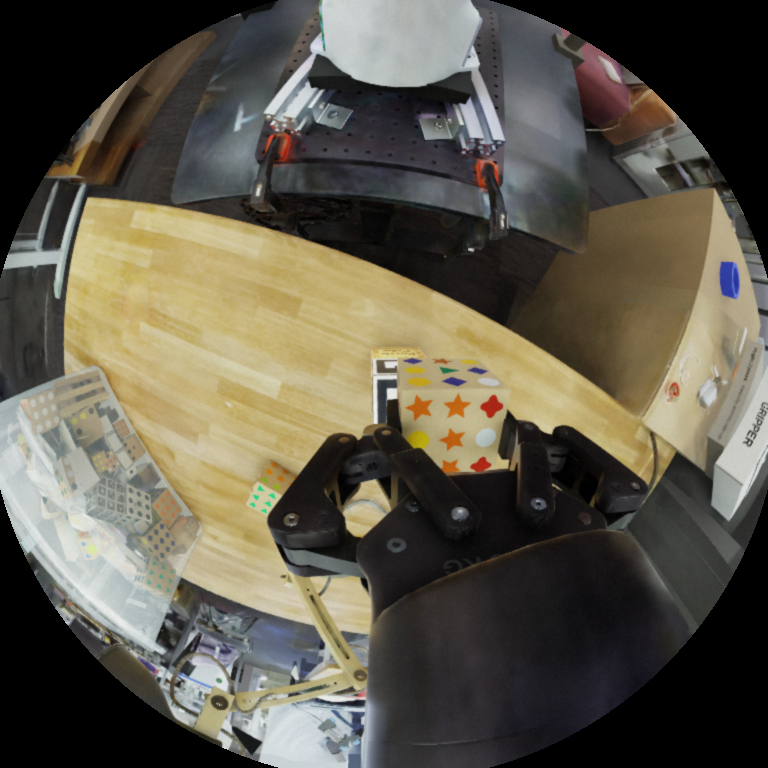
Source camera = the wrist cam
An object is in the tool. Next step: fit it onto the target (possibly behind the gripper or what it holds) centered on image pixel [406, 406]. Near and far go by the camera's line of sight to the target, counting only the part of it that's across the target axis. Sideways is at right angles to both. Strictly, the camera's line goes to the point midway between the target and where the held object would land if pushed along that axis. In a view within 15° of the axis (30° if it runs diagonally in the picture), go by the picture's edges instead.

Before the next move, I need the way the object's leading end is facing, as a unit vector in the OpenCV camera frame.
[0.02, -0.35, 0.94]
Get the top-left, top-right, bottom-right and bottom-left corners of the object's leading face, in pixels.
[397, 357], [479, 358], [469, 431], [396, 431]
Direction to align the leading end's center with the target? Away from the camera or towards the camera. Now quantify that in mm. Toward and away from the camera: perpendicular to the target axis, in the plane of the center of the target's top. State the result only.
11.3 mm away
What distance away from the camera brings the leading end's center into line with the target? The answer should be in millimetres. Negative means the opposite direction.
11.3
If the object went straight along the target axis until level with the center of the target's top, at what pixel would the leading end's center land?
[427, 382]
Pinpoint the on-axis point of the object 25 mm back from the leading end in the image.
[442, 412]
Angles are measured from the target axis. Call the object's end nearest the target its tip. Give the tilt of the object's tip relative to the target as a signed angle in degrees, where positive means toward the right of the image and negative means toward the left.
+4°
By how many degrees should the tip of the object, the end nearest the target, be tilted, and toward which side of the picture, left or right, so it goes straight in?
4° to the left
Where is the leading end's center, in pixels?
[436, 396]
